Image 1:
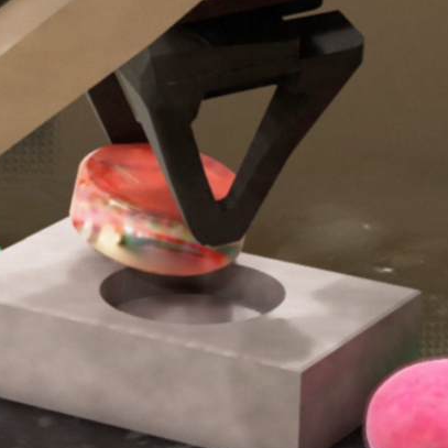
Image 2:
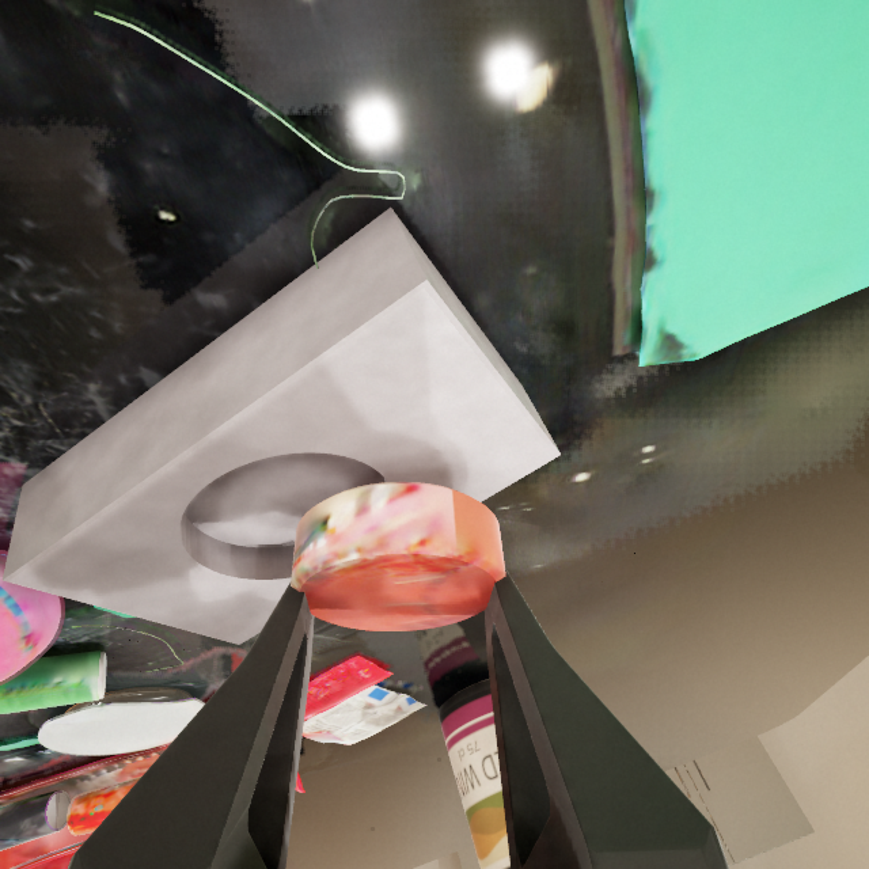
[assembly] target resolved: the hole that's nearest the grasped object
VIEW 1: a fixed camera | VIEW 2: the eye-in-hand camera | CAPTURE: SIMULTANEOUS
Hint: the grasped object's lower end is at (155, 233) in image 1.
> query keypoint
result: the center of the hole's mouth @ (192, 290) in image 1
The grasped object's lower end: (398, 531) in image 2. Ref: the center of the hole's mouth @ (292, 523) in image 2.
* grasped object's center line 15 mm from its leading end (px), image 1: (165, 189)
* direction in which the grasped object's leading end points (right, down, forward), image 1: [-0.21, 0.85, 0.48]
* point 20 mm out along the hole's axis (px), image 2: (303, 590)
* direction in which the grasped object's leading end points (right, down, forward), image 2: [-0.05, -0.80, 0.60]
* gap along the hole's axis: 9 mm
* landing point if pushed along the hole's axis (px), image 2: (390, 503)
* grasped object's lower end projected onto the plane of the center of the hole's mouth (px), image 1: (154, 262)

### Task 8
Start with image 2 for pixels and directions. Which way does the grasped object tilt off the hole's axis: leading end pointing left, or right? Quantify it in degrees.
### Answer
right, 13°

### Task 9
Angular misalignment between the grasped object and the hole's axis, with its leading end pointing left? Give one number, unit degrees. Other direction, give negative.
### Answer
-13

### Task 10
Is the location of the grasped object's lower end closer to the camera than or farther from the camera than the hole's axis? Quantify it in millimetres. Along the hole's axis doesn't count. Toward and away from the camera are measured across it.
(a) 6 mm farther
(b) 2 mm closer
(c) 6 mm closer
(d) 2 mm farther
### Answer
d

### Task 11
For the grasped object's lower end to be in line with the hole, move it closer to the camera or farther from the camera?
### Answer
closer

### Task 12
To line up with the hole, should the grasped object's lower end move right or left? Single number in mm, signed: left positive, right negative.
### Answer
26

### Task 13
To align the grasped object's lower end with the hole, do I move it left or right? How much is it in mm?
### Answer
left, 26 mm

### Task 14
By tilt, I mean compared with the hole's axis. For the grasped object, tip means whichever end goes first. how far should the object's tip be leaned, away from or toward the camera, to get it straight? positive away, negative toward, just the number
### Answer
+5°

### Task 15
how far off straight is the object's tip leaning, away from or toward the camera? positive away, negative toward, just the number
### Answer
-5°

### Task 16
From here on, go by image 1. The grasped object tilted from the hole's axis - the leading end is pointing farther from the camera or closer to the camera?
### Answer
farther
